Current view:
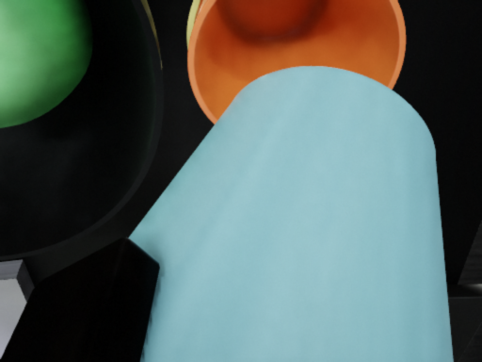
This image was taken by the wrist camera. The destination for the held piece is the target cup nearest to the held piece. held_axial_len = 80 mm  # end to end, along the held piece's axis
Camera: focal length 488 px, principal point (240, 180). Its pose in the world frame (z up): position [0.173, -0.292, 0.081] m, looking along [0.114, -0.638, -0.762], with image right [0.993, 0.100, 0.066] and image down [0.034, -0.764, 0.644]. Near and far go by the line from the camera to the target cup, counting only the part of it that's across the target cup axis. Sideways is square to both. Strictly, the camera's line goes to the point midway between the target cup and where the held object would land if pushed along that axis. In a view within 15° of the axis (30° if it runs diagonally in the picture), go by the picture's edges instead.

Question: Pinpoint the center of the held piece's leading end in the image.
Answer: (324, 149)

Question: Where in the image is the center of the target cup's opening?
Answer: (297, 64)

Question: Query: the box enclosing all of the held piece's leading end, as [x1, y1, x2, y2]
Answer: [227, 62, 435, 214]

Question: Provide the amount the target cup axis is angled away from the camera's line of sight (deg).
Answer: 29 degrees

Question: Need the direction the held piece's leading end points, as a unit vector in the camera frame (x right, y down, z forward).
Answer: [0.32, -0.74, 0.60]

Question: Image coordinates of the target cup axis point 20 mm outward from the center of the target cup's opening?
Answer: (306, 93)

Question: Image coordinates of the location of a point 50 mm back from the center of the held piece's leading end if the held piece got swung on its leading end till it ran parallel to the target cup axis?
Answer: (373, 297)

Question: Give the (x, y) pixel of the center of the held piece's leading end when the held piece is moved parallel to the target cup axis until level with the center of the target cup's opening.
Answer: (297, 65)

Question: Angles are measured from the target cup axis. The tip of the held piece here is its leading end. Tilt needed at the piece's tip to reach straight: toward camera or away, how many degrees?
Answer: Away, 2°

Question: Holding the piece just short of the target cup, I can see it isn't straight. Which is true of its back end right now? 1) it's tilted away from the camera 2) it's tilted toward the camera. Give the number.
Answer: 1

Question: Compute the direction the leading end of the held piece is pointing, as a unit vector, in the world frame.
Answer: [0.36, 0.21, -0.91]

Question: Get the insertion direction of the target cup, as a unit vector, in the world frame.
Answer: [0.00, 0.00, -1.00]

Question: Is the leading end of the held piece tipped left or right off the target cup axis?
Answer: right

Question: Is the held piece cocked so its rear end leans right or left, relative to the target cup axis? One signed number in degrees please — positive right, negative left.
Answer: -24

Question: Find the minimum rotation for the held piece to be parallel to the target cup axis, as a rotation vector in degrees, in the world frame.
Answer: [-13, 21, 0]

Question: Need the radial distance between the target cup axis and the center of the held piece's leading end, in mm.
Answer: 0.2 mm
